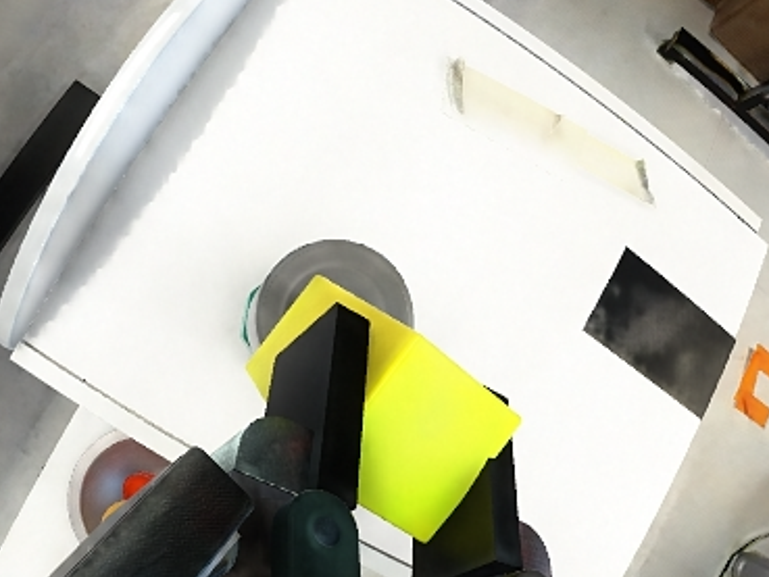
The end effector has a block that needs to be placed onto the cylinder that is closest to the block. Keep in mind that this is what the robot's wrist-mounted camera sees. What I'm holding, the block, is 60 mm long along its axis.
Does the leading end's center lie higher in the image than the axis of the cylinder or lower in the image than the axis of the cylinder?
lower
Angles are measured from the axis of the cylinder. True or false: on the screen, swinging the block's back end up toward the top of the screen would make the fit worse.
False
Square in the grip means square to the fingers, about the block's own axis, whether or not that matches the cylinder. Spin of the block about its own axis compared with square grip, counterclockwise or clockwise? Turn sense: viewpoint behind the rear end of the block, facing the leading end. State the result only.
clockwise
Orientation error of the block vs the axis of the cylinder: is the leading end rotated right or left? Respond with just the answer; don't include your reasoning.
left
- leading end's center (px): (323, 353)
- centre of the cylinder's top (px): (334, 321)
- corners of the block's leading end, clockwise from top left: (316, 272), (399, 338), (329, 427), (242, 367)
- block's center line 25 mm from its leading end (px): (356, 384)
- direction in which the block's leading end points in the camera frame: [-0.30, -0.18, 0.94]
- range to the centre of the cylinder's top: 18.0 cm
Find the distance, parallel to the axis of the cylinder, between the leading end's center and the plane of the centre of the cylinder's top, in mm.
Unclear when looking along the axis: roughly 0 to 18 mm. A side view would help.
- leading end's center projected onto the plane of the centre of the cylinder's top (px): (318, 352)
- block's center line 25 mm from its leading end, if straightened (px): (340, 355)
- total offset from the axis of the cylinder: 9.1 mm
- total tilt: 17 degrees
